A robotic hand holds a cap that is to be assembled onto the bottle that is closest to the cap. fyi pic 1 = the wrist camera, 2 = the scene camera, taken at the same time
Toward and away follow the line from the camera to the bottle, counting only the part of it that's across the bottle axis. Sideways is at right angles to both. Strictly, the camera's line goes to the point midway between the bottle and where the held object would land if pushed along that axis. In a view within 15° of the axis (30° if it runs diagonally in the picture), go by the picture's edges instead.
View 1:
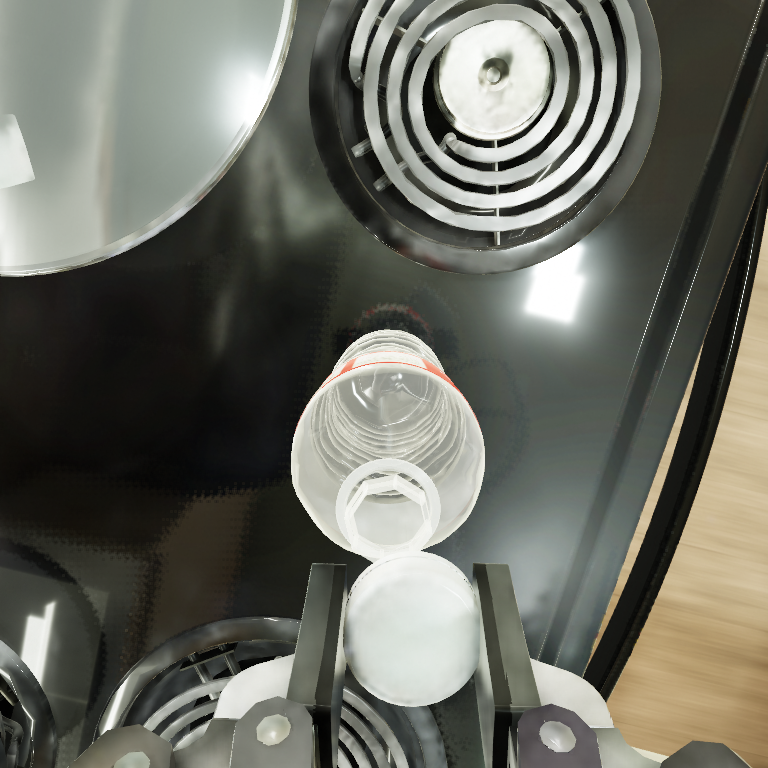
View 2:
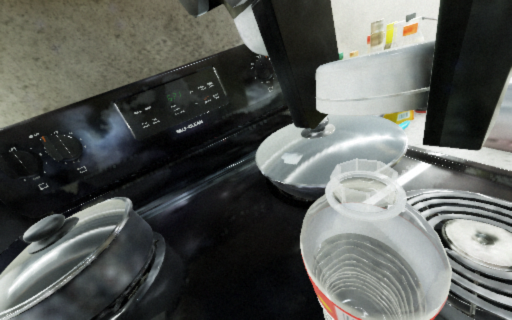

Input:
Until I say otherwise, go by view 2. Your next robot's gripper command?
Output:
Swing the cap's rear end 3° to the left and 8° nearer to the camera, pivoting on its leading end. Shift the cap 2.5 mm to the left and 7.5 mm further from the camera. Then slide it straight on.
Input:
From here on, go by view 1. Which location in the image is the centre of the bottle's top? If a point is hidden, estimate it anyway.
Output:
[388, 526]
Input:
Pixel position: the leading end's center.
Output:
[411, 615]
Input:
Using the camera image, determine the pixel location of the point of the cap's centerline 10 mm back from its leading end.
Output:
[411, 637]
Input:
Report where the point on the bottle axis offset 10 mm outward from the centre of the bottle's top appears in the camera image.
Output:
[388, 543]
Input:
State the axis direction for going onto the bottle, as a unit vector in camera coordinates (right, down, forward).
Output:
[0.02, -0.19, 0.98]
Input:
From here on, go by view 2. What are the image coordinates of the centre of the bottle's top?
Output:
[362, 174]
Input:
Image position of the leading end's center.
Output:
[372, 101]
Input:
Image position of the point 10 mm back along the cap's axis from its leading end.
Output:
[375, 59]
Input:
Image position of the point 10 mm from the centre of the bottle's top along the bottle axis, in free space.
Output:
[362, 153]
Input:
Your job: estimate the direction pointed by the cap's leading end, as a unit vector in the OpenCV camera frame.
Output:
[0.21, 0.89, 0.41]
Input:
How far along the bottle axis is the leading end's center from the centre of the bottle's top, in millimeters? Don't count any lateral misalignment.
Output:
31.5 mm
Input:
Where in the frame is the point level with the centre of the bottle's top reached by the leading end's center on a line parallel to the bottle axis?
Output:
[369, 187]
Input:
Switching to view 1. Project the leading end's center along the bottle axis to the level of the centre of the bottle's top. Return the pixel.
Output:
[408, 547]
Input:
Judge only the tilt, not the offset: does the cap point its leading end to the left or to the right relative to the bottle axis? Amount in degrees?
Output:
1° right
